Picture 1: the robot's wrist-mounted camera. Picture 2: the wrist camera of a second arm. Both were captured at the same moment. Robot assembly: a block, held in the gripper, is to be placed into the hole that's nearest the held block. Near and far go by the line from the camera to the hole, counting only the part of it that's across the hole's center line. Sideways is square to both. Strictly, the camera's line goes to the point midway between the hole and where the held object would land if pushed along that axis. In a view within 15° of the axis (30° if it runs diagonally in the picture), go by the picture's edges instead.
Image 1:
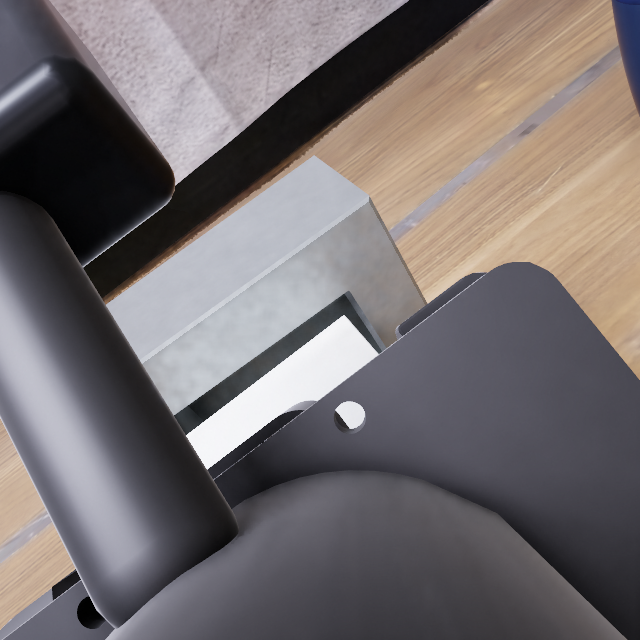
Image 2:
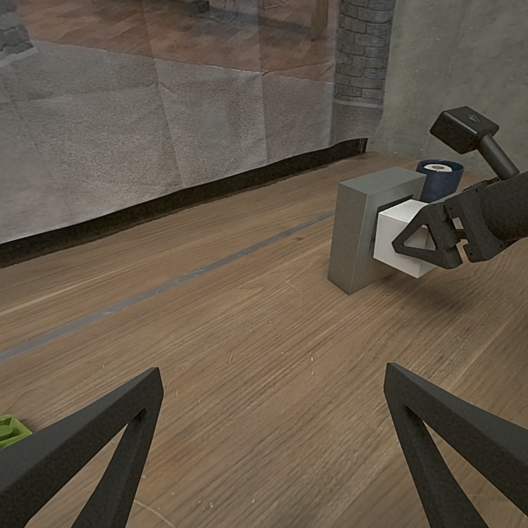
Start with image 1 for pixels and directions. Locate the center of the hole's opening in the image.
(312, 420)
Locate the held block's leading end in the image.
(317, 438)
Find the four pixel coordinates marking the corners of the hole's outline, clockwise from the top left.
(164, 422), (349, 290), (432, 419), (283, 526)
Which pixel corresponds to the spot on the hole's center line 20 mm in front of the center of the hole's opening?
(333, 460)
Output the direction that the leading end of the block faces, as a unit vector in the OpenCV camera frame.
[-0.31, -0.40, 0.86]
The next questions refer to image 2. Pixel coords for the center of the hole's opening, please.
(390, 224)
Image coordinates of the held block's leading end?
(391, 228)
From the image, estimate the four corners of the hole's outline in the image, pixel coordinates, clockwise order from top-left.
(377, 207), (413, 194), (400, 239), (367, 254)
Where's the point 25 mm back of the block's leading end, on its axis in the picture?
(408, 234)
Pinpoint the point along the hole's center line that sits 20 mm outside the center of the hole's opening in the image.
(402, 230)
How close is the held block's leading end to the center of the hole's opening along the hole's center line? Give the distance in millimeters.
5.1 mm
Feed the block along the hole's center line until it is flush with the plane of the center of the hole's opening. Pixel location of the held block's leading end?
(388, 227)
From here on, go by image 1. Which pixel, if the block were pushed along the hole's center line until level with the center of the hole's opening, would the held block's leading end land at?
(312, 429)
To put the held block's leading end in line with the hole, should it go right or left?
right
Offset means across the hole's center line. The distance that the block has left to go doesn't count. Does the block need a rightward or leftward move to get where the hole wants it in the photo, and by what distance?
Rightward, 1.4 mm
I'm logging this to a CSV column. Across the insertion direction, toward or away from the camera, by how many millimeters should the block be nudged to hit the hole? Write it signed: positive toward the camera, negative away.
3.4
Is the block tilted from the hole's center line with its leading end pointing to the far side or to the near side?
far side
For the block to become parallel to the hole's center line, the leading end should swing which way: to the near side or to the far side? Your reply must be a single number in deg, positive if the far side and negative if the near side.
-5.2
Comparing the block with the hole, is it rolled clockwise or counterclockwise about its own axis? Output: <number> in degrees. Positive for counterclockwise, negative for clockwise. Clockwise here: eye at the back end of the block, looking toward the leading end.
1.4
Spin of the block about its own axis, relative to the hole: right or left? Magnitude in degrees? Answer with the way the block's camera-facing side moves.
1.4 degrees left
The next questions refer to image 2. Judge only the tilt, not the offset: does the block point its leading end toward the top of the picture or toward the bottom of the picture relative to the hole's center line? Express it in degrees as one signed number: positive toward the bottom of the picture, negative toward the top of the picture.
5.0
